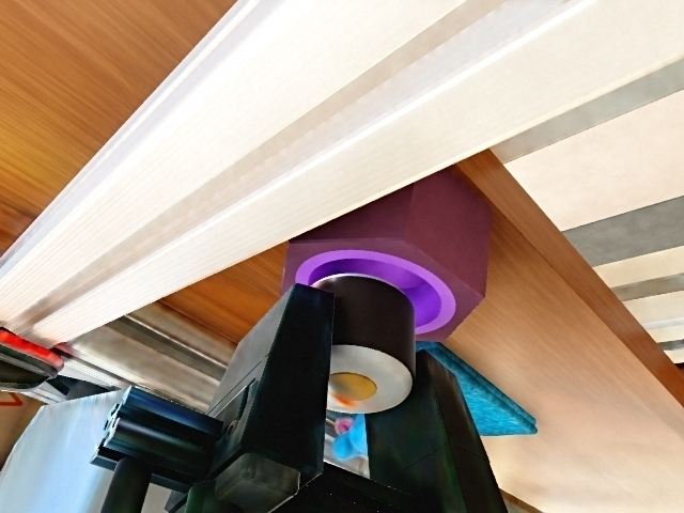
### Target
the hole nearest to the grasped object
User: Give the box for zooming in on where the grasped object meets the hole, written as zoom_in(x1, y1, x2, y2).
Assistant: zoom_in(190, 213, 490, 513)
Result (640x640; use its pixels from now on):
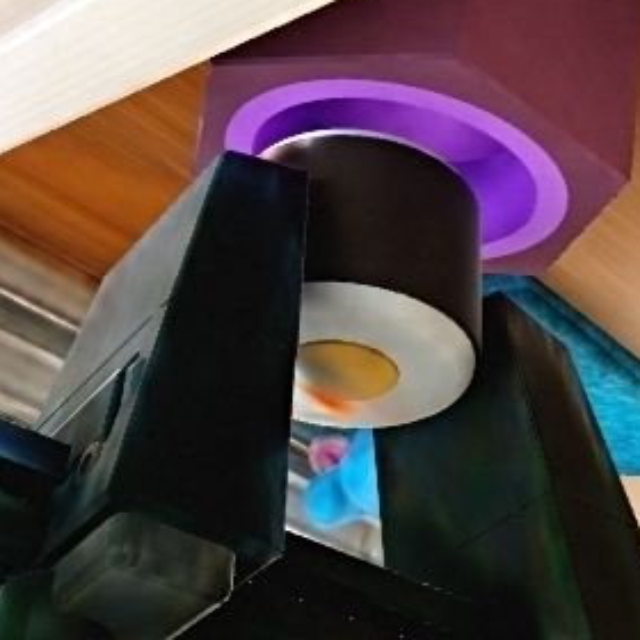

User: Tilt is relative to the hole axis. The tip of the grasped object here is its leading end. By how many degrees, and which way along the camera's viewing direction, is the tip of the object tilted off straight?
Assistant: 9.9° away from the camera

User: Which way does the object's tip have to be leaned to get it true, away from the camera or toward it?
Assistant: Toward
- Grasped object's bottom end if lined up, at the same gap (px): [386, 207]
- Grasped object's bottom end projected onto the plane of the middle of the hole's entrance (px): [361, 174]
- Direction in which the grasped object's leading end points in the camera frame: [0.10, -0.73, 0.68]
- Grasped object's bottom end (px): [355, 201]
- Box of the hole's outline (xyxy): [252, 97, 538, 249]
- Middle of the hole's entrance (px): [391, 180]

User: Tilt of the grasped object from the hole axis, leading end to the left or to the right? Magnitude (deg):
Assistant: 6.3 degrees left

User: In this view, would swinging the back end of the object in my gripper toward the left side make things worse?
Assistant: No
